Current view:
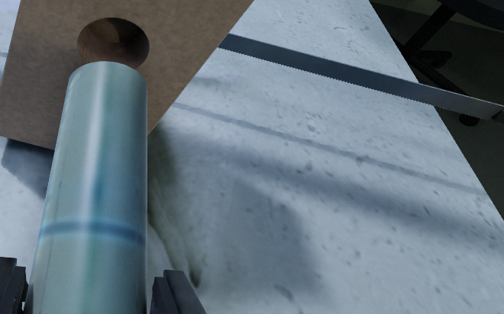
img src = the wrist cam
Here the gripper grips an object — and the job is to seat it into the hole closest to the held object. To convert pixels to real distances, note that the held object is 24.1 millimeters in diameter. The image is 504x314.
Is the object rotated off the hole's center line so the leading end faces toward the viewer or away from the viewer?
Toward
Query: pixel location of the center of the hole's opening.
(113, 47)
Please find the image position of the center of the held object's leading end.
(107, 87)
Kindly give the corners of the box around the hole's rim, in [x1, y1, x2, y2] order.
[77, 17, 149, 73]
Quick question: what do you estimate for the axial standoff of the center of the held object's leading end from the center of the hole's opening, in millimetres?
19.3 mm
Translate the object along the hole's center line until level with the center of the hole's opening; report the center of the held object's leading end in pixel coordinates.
(111, 47)
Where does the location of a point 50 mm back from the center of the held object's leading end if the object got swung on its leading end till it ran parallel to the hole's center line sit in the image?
(90, 263)
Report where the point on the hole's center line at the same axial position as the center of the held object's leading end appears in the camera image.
(109, 87)
